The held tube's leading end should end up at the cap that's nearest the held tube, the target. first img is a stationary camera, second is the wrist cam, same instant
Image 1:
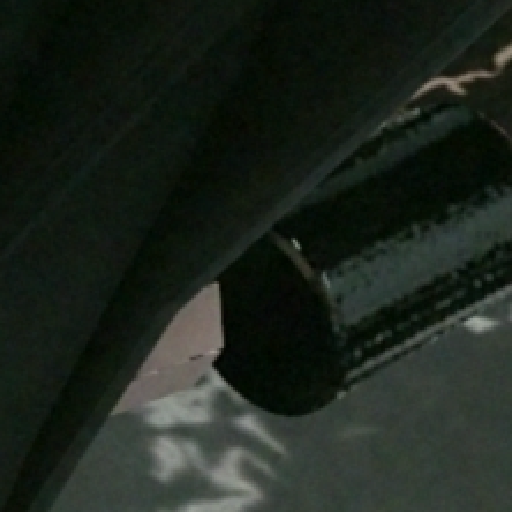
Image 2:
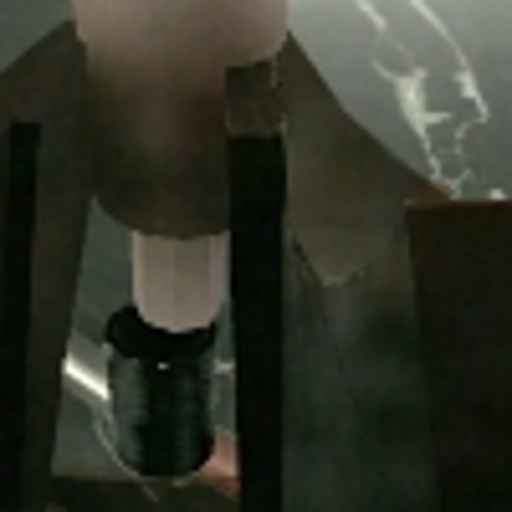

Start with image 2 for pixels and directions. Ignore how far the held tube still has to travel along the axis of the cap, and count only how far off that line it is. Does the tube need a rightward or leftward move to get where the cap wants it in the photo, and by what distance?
Leftward, 3 mm
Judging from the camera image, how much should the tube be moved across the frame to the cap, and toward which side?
3 mm toward the left
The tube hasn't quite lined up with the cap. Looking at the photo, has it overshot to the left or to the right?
It has overshot to the right.
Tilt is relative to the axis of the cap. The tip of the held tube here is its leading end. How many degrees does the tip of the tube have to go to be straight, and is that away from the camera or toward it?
10°, toward the camera
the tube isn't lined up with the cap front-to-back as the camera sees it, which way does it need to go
back, away from the camera
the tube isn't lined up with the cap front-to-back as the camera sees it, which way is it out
forward, toward the camera
